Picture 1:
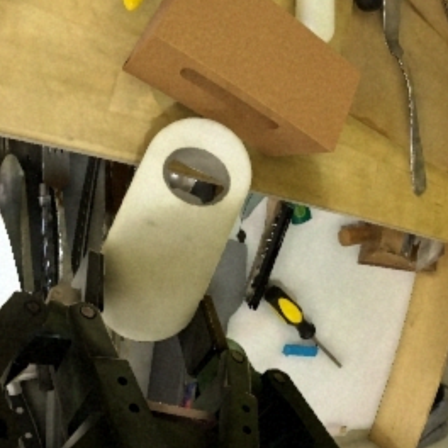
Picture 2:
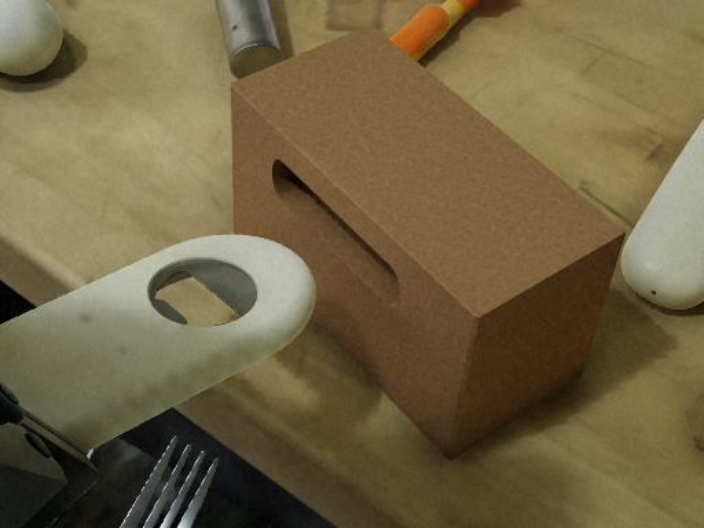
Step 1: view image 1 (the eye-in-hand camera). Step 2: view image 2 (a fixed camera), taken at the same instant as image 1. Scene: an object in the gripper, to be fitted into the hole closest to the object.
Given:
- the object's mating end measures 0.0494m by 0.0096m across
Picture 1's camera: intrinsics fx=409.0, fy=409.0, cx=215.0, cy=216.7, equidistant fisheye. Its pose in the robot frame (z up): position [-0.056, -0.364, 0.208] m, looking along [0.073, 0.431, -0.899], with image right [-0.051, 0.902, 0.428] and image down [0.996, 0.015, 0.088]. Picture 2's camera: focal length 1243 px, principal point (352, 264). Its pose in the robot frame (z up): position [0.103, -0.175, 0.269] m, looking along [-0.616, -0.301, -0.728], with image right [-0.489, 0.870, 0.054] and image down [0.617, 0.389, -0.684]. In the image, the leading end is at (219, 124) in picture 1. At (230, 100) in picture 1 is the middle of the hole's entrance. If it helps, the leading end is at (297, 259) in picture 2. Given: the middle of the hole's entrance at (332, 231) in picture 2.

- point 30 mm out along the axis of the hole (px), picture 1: (204, 157)
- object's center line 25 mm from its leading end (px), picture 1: (197, 172)
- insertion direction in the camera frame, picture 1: [0.40, -0.91, 0.10]
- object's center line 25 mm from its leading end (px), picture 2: (214, 301)
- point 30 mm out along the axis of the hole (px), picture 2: (235, 281)
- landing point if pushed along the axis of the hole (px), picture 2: (334, 240)
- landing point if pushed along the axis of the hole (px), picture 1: (229, 102)
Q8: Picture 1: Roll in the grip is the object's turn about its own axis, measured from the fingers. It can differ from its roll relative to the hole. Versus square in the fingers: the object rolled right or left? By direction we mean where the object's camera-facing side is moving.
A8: left
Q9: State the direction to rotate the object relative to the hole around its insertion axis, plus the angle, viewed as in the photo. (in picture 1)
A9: clockwise, 14°
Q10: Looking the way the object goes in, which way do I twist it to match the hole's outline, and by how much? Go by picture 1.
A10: Clockwise, 14°
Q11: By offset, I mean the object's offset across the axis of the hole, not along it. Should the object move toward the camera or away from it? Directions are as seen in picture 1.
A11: toward
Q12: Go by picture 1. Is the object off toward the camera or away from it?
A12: away
